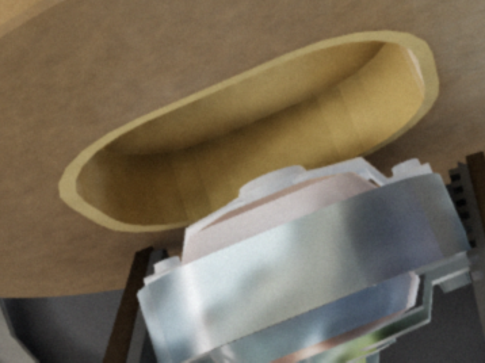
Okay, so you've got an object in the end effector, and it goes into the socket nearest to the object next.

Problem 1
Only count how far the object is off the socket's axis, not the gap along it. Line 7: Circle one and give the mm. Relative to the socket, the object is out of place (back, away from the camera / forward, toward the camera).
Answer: Back, away from the camera, 15.6 mm
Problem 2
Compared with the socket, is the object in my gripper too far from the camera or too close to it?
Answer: It's too far from the camera.
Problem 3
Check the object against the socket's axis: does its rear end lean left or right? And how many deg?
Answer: right, 1.1°
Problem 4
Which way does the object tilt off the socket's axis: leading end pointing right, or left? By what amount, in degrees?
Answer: left, 1.1°
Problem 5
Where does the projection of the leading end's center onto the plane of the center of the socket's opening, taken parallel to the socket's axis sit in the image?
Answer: (267, 170)
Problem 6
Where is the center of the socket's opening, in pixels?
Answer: (257, 143)
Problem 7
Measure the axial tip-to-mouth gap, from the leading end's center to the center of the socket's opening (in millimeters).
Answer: 1.6 mm
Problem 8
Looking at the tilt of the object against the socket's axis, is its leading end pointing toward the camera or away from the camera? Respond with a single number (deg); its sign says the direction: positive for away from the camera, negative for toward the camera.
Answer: -10.2
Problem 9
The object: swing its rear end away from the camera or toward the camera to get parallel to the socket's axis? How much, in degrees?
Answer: toward, 10.2°
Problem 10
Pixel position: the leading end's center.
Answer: (270, 178)
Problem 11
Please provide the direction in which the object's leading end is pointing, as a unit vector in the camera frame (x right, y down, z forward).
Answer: [-0.34, -0.87, 0.36]
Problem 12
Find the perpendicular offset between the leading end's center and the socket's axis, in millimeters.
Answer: 15.6 mm
